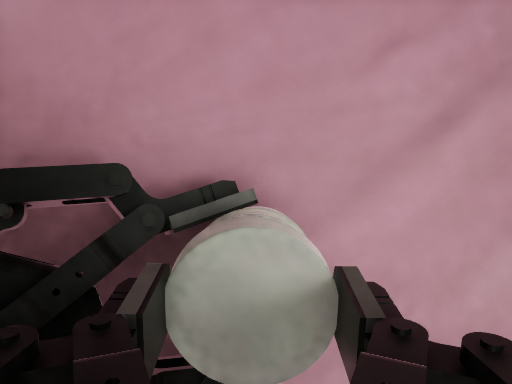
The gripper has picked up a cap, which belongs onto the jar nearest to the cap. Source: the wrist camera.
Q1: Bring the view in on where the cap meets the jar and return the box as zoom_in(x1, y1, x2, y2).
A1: zoom_in(170, 144, 410, 384)
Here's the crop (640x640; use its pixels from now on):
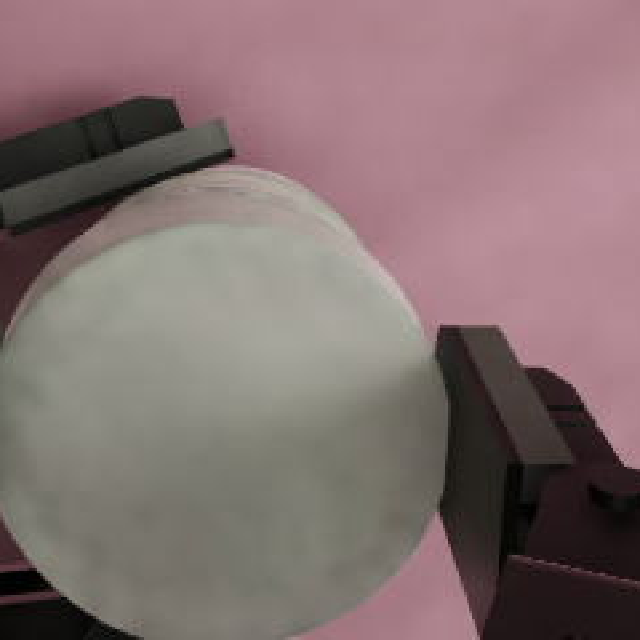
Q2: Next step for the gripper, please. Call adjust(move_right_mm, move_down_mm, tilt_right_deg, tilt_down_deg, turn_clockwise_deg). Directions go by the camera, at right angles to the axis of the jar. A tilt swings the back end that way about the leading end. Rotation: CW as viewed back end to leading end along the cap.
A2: adjust(0.2, -3.6, 1, -14, 0)
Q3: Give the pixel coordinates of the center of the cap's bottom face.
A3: [215, 396]
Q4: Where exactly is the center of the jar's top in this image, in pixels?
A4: [216, 356]
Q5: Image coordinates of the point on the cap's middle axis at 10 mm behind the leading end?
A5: [213, 434]
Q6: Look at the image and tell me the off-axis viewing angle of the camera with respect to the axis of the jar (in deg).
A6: 10
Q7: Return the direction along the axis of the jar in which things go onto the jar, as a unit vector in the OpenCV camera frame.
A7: [-0.01, 0.00, 1.00]
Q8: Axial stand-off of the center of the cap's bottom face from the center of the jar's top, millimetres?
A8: Hard to tell when looking along the axis: probably 3 to 21 mm. A side view would settle it.
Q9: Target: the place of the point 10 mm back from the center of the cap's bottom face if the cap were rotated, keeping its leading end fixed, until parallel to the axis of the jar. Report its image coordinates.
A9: [215, 414]
